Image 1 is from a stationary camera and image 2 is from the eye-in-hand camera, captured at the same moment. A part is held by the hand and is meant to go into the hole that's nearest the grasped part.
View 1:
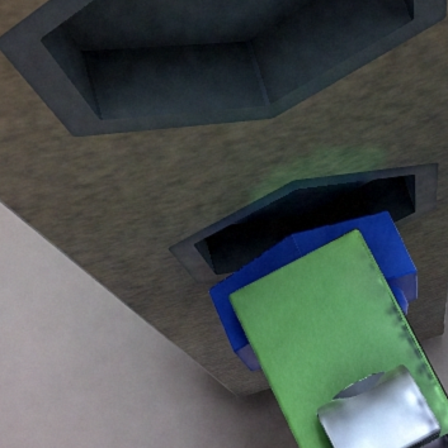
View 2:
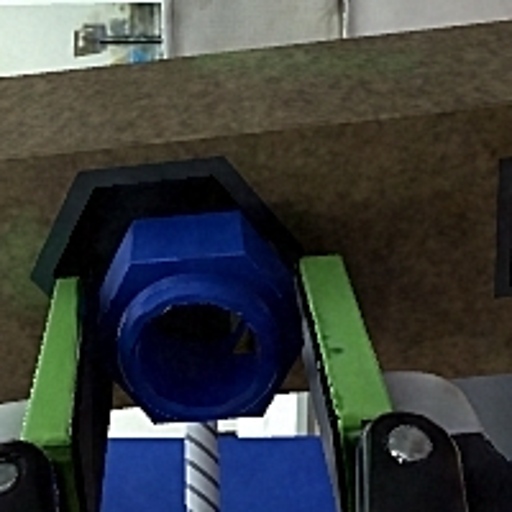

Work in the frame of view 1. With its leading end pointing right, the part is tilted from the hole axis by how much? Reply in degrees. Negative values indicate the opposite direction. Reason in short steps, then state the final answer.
Leading end at (303, 264)
10 mm back along its center line: (325, 313)
If it were straight, that would be at (319, 316)
The difference has a component of 6.6 px right
At about 5.61 px/mm, that's 6.6 / 5.61 = 1.2 mm
Its rear end leans asin(1.2 / 10) = 7° that way, so its leading end points left
So: -7

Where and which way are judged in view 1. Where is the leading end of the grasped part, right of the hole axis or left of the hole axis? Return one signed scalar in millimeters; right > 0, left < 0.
-3.1

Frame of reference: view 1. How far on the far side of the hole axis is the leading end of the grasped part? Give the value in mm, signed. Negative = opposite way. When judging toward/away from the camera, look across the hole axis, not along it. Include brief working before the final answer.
View 1: leading end at (303, 264), hole at (309, 227)
View 2: leading end at (196, 293), hole at (165, 264)
Let g be the gap along the axis, d the offset away from view 1's camera, and s the offset to the right in view 1
s ≈ -3.1 mm
In view 1 it looks 6.1 mm out along the axis: 0.96 g + 0.29 d = 6.1
In view 2 it looks 5.5 mm across the axis (right is positive): 1.0 d - 0.07 s = 5.5
Solving: g = 4.8 mm, d = 5.3 mm
So: +5.3

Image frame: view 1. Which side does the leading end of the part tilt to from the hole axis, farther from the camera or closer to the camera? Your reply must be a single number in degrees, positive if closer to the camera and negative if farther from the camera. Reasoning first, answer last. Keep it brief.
If it were straight, the part would be seen about 75° from end-on
It's seen about 74° from end-on
Its rear end leans 75 - 74 = 1° closer to the camera, so its leading end points farther from the camera
So: -1
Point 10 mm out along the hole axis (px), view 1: (326, 279)
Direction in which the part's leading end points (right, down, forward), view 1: [-0.39, -0.87, 0.31]
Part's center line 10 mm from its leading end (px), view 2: (197, 333)
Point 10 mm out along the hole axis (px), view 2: (167, 306)
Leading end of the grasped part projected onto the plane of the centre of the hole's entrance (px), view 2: (194, 274)
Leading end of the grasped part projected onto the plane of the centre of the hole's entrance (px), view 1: (296, 240)

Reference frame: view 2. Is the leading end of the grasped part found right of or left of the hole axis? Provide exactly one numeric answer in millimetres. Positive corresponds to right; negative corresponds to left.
+5.4
